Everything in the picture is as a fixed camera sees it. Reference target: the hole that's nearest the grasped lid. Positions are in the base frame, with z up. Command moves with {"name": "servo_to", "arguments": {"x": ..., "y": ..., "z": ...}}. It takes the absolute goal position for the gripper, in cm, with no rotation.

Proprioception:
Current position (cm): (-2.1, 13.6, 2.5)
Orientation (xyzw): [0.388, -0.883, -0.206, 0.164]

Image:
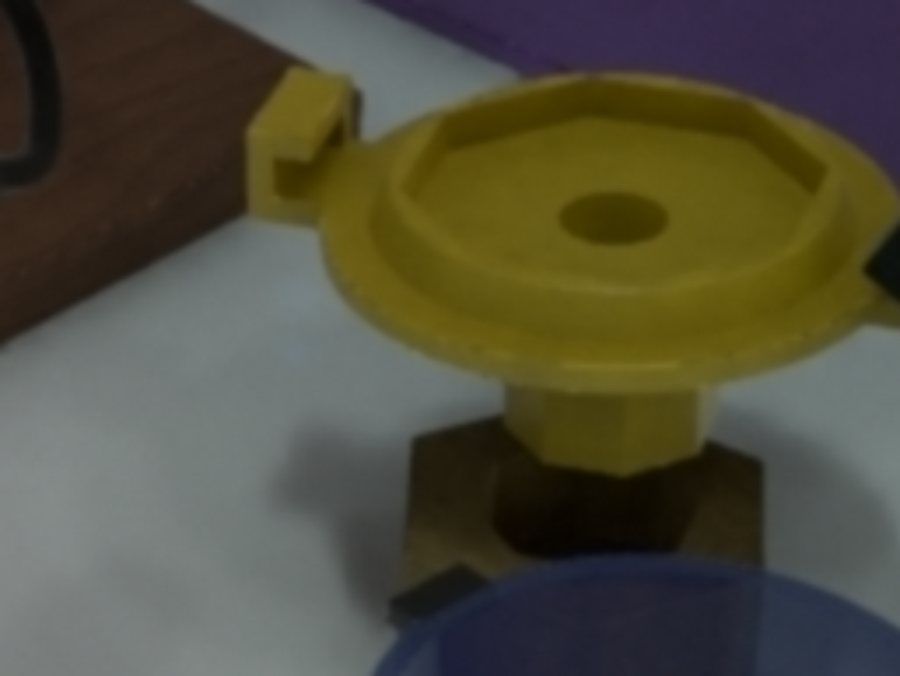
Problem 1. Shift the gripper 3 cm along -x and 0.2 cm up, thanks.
{"name": "servo_to", "arguments": {"x": -5.1, "y": 13.6, "z": 2.7}}
